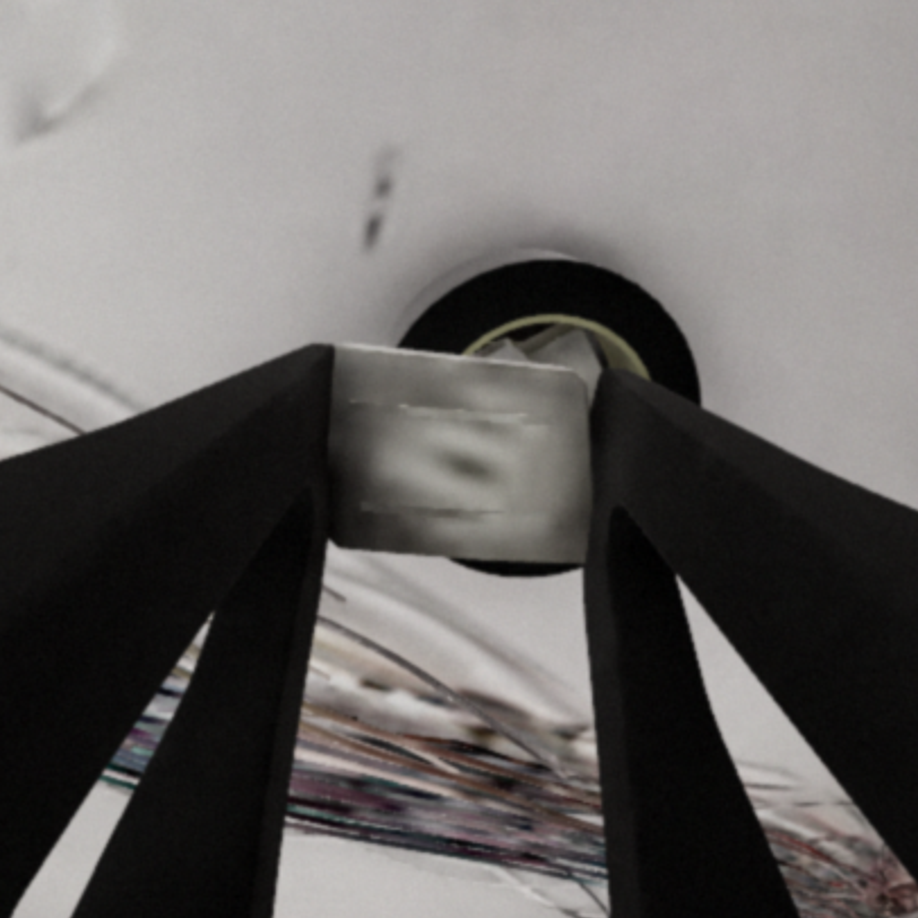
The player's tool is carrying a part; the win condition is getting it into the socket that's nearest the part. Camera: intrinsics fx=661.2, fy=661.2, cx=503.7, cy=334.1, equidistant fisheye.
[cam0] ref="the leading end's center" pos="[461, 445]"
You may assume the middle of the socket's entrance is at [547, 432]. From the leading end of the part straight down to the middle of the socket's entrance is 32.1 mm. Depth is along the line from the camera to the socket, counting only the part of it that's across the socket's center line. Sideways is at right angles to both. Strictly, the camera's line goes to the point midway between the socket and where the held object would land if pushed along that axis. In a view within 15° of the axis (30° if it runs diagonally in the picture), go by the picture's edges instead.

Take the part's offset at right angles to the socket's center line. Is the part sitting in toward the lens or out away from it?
in
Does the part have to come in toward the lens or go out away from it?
out
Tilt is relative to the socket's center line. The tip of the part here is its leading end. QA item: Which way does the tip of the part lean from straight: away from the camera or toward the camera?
The tip leans 12° away from the camera.
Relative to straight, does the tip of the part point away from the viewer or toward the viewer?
away
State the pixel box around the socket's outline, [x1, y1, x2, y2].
[435, 322, 650, 530]
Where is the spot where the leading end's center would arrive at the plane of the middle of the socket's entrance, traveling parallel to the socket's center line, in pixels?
[437, 371]
